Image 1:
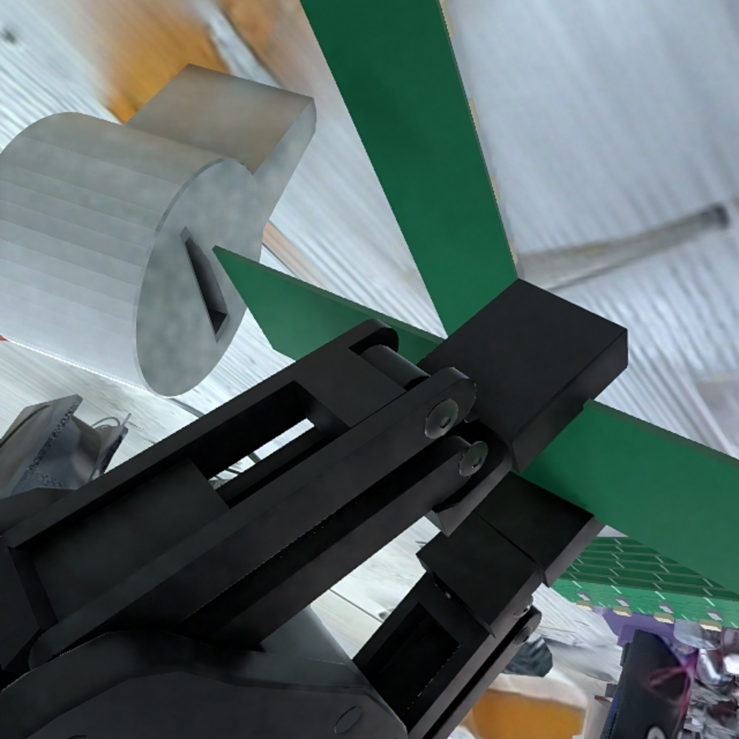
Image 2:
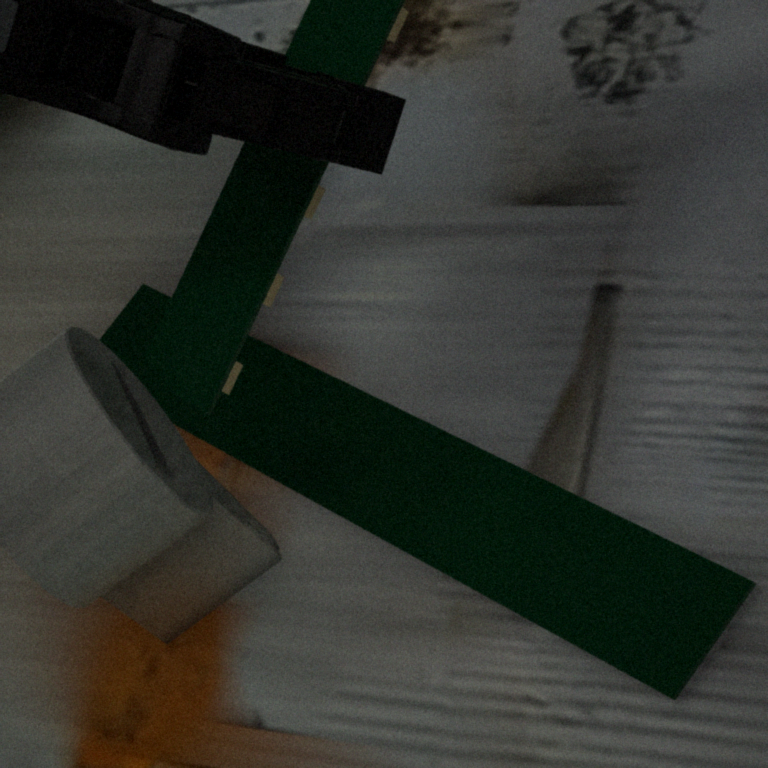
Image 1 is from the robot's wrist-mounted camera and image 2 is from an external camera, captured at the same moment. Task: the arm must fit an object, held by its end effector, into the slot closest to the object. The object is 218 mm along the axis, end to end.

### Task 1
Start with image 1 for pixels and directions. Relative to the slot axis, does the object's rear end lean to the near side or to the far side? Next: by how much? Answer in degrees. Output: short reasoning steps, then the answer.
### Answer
If it were straight, the object would be seen about 69° from end-on
It's seen about 41° from end-on
Its rear end leans 69 - 41 = 28° to the near side, so its leading end points to the far side
Final answer: 28 degrees to the near side
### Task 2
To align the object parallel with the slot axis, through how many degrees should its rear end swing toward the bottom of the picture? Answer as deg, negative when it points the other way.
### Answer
-4
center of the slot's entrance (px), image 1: (208, 283)
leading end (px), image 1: (249, 297)
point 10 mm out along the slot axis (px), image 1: (249, 297)
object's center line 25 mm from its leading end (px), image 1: (327, 334)
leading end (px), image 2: (176, 394)
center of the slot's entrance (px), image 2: (141, 419)
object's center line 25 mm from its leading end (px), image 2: (222, 296)
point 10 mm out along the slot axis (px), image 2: (176, 393)
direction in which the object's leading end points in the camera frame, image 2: [-0.43, 0.90, 0.06]
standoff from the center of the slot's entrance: 9.9 mm
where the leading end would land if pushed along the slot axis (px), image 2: (142, 420)
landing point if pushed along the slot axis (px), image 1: (208, 284)
